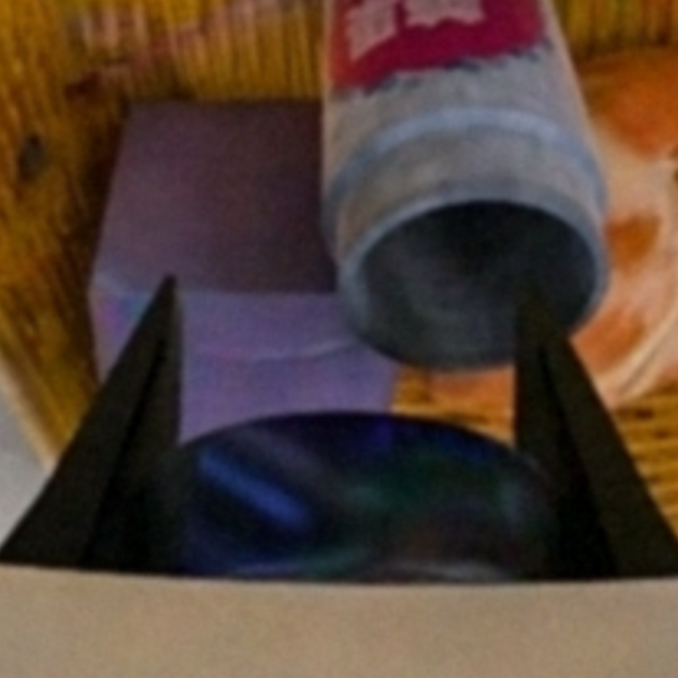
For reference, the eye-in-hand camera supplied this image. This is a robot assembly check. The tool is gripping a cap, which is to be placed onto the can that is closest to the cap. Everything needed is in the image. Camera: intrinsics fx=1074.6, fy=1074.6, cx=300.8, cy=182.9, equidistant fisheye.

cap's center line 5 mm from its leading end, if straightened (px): (347, 550)
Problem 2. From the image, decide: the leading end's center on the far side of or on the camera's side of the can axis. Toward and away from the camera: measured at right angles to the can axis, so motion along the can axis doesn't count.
camera's side
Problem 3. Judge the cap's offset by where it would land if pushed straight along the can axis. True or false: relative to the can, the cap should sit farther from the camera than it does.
True
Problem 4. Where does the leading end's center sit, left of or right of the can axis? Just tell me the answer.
left
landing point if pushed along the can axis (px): (345, 276)
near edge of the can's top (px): (474, 187)
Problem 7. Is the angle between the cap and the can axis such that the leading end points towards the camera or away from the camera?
towards
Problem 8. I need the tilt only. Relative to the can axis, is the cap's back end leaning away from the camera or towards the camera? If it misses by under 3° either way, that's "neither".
away
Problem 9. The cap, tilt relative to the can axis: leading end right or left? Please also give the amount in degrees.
right, 1°
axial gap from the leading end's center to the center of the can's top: 38.6 mm
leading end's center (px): (347, 513)
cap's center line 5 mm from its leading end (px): (346, 551)
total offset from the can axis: 19.1 mm
